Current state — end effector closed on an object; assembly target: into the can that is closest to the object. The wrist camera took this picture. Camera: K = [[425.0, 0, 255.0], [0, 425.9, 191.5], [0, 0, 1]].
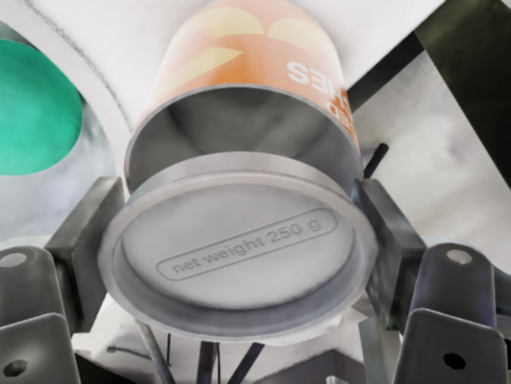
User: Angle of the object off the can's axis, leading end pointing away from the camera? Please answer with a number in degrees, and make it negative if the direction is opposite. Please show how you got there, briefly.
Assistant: Leading end at [239, 245]
10 mm back along its center line: [240, 278]
If it were straight, that would be at [237, 278]
The difference has a component of 0.2 px towards the camera
At about 2.45 px/mm, that's 0.2 / 2.45 = 0.1 mm
Its back end leans asin(0.1 / 10) = 1° that way, so its leading end points away from the camera
So: 1

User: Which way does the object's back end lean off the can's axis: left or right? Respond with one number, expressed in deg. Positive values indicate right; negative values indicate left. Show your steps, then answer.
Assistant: Leading end at [239, 245]
10 mm back along its center line: [240, 278]
If it were straight, that would be at [237, 278]
The difference has a component of 3.4 px right
At about 4.2 px/mm, that's 3.4 / 4.2 = 0.8 mm
Its back end leans asin(0.8 / 10) = 5° that way, so its leading end points left
So: 5

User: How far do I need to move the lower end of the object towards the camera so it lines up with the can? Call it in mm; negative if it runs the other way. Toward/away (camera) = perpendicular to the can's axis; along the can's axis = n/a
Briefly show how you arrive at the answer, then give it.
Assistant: Leading end at [239, 245], can at [243, 188]
Gap along the axis ≈ 15.7 mm
Pushed straight in, it lands at [243, 201]
Its miss has a component of 13.2 px away from the camera
Scale that way ≈ 2.59 px/mm
Offset = 13.2 / 2.59 = 5.1 mm
So: 5.1

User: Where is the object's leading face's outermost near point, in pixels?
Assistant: [247, 151]

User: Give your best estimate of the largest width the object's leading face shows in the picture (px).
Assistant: 241 px

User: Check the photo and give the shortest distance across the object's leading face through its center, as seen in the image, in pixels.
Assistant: 156 px

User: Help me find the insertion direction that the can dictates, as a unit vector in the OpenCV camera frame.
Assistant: [0.04, -0.69, 0.72]

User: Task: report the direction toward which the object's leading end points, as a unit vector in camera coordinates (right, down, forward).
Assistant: [-0.04, -0.69, 0.72]

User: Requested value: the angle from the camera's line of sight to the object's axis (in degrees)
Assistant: 51°
